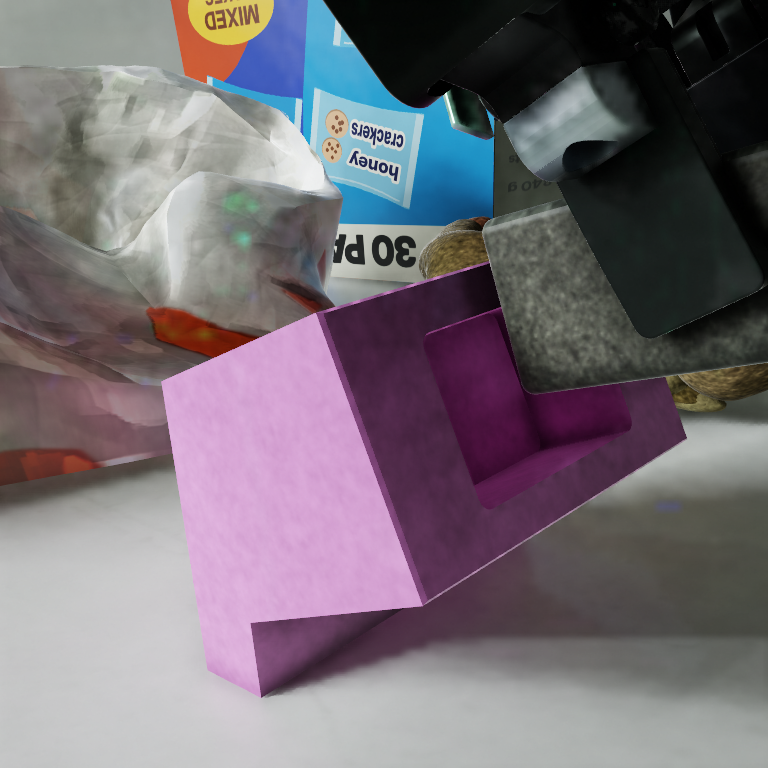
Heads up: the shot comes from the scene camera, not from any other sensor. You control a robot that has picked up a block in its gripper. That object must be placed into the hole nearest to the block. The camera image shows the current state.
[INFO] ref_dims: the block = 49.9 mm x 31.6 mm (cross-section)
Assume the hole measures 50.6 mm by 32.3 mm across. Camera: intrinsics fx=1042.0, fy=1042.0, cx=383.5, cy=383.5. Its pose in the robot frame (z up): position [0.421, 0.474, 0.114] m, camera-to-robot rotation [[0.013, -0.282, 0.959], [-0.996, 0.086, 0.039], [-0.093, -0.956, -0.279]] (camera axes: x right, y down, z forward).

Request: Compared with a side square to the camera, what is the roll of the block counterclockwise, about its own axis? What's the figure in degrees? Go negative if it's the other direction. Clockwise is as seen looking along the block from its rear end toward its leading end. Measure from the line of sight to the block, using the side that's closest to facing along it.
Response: 5

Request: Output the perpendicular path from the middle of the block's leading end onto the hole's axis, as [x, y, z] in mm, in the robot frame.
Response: [-13.0, 4.2, -14.8]

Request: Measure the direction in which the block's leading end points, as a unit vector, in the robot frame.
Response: [0.60, 0.77, -0.23]

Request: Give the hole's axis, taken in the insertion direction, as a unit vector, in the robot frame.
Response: [0.62, 0.70, -0.35]

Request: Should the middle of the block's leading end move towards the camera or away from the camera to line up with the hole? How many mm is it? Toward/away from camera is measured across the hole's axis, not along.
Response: 11.7 mm towards

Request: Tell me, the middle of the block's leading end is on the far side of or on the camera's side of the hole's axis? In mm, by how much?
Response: 11.7 mm to the far side

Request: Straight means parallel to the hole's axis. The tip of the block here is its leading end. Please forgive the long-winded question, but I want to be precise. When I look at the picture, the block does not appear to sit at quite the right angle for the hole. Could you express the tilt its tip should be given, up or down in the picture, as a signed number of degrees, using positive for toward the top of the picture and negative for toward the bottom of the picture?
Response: -7°

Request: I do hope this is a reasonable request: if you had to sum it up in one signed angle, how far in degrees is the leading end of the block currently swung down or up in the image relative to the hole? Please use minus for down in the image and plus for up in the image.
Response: +7°

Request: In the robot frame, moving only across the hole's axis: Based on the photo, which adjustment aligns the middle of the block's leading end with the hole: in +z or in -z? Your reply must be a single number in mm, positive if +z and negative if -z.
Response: -14.8

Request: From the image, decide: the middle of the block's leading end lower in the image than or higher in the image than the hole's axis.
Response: higher

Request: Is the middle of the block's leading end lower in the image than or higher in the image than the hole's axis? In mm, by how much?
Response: 16.4 mm higher

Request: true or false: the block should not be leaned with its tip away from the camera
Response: false

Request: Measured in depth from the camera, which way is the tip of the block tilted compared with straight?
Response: Toward the camera

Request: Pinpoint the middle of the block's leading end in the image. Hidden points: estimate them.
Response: [568, 284]

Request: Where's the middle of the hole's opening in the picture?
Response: [536, 385]

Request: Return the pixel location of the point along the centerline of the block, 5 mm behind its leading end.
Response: [590, 279]

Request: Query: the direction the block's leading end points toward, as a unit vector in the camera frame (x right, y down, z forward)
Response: [-0.73, 0.12, 0.67]

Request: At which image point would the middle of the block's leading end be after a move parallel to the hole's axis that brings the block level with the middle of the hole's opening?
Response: [545, 292]

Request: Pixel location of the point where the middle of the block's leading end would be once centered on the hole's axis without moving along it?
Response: [559, 379]

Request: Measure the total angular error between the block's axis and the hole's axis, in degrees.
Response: 8

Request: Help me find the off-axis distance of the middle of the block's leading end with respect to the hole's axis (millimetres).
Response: 20.1
